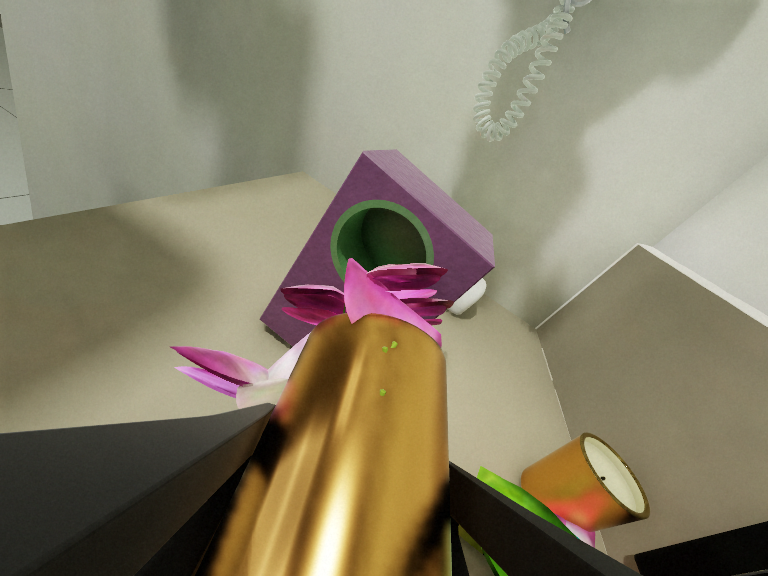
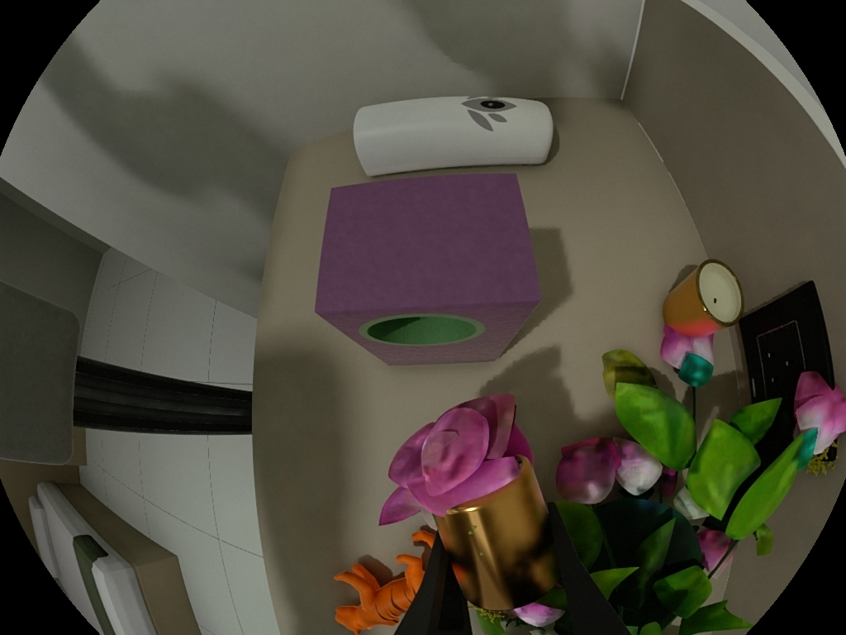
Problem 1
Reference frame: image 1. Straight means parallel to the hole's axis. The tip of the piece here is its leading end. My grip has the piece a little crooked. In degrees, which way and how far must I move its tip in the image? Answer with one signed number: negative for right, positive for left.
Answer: -7°
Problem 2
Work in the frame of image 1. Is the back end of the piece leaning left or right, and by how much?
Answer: Right, 7°
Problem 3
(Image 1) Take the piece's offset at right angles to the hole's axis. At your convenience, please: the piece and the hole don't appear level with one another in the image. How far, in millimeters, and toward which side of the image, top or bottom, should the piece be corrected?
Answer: Toward the top, 11 mm
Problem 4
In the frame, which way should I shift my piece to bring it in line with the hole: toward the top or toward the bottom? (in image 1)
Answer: top
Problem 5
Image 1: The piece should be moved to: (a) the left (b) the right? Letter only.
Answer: a
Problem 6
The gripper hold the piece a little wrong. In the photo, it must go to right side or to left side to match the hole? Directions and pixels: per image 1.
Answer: Left side
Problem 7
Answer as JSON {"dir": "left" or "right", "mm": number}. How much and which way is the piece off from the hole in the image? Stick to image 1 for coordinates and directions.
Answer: {"dir": "right", "mm": 20}
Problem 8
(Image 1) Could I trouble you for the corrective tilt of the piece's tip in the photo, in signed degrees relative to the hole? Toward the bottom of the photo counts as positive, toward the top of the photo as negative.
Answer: +20°
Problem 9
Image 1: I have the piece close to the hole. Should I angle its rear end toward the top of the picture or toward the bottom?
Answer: Top
